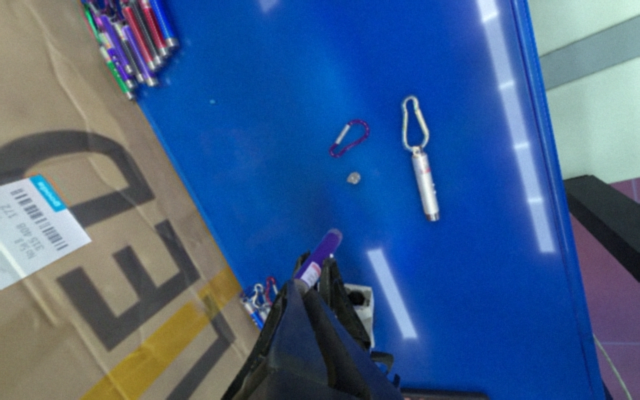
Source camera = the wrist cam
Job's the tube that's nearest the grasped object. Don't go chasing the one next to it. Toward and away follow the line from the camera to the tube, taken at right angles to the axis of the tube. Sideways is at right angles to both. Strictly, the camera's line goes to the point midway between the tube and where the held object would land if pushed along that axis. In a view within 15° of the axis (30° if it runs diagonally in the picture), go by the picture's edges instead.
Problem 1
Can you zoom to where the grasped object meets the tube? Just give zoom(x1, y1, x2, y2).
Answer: zoom(250, 220, 350, 320)
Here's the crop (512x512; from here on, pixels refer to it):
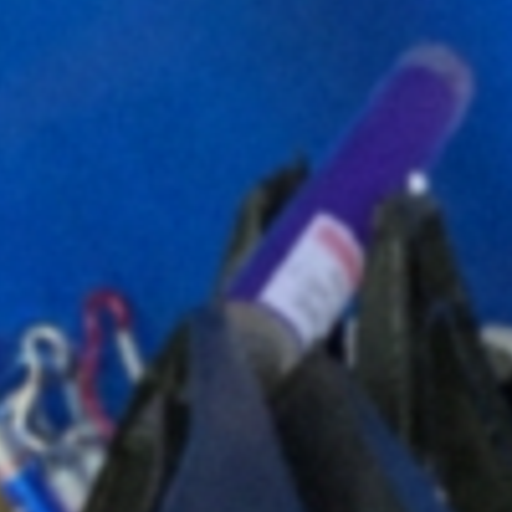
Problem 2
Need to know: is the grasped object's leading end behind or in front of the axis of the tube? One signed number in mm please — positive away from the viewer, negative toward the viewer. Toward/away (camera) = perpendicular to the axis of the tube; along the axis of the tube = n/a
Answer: 0
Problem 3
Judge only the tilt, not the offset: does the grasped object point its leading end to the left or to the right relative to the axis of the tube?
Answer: left
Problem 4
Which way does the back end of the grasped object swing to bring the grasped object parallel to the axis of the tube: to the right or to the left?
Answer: left
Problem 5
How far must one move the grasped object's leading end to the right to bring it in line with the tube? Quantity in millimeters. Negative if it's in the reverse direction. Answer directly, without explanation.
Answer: 0
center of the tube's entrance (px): [253, 344]
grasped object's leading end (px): [243, 358]
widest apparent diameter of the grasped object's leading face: 78 px
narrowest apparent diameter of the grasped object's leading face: 58 px
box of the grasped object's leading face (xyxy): [204, 328, 281, 386]
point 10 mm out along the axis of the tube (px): [212, 405]
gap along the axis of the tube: 2 mm
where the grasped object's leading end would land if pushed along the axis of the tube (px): [252, 344]
